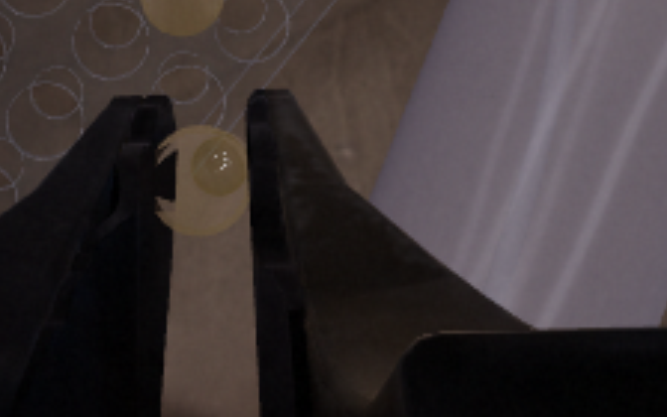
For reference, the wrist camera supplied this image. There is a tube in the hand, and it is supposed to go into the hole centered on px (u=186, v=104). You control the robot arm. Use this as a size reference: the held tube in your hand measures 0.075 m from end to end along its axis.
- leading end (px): [220, 165]
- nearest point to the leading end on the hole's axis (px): [188, 117]
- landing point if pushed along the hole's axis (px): [216, 149]
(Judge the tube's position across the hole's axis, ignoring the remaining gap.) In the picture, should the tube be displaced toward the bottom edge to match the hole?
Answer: No
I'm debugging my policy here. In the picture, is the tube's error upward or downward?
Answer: Downward
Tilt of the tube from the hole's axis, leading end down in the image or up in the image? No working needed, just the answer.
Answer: down
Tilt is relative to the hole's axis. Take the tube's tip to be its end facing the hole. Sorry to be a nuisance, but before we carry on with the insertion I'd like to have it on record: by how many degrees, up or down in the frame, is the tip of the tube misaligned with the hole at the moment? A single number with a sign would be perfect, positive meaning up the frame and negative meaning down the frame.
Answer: -13°
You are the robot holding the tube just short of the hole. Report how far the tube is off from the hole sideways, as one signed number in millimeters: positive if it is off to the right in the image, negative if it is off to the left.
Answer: +6 mm
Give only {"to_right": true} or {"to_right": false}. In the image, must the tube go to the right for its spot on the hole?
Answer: {"to_right": false}
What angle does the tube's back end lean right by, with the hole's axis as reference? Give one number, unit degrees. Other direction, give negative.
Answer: -5
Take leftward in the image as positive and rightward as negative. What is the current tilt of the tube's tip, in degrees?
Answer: -5°
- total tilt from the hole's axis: 14 deg
